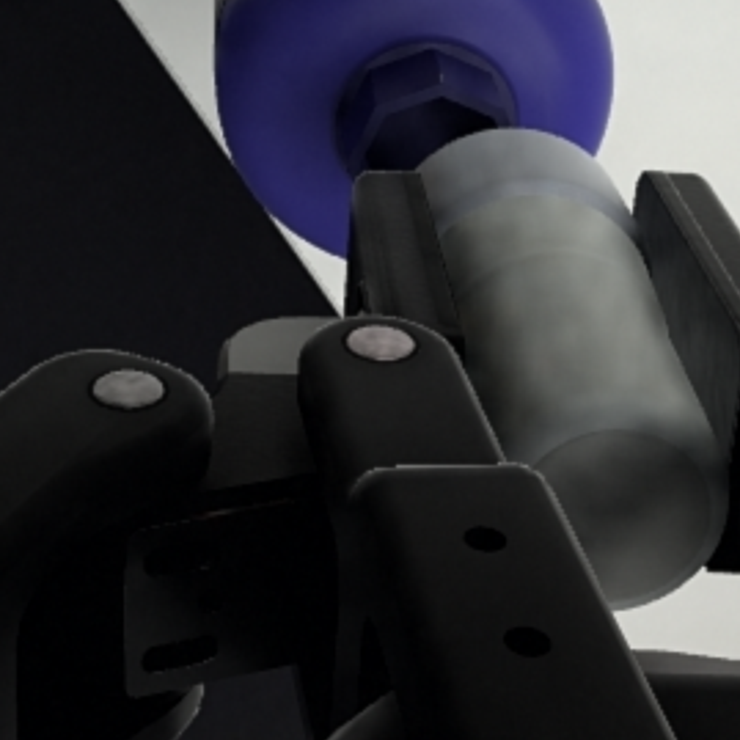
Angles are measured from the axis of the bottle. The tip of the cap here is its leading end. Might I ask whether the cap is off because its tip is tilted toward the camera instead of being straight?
No
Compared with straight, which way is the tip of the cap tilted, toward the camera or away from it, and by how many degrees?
Away from the camera, 3°
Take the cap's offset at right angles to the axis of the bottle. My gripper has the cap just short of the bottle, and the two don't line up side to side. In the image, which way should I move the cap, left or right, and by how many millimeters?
Left, 4.8 mm
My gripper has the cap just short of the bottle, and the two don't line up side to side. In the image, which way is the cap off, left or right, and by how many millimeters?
Right, 4.8 mm
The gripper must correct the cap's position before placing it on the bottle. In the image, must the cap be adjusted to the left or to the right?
To the left
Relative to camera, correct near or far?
Near
